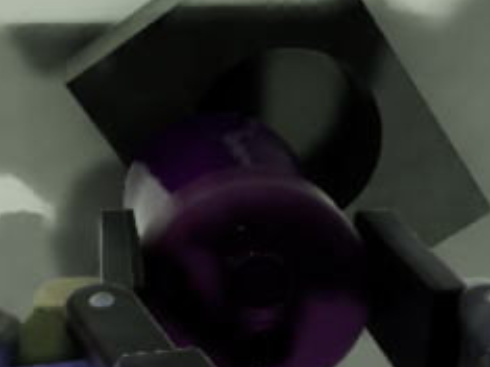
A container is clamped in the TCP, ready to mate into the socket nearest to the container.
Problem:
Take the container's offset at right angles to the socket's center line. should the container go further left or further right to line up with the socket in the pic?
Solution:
further right

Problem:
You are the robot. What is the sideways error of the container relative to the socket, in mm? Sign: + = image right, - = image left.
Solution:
-17 mm
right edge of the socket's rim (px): (381, 144)
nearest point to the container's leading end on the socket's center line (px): (285, 145)
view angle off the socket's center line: 21.8 degrees
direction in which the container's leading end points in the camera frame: [0.03, -0.28, 0.96]

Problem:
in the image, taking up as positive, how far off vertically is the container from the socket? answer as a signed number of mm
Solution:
-14 mm
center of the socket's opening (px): (284, 143)
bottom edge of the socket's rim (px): (276, 233)

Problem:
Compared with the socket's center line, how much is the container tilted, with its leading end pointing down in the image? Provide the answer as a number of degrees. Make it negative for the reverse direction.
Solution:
0.0

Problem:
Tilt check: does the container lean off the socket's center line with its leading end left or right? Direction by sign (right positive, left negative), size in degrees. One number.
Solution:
0.2
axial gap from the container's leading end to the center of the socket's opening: 2 mm
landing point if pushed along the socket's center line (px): (212, 195)
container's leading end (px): (213, 197)
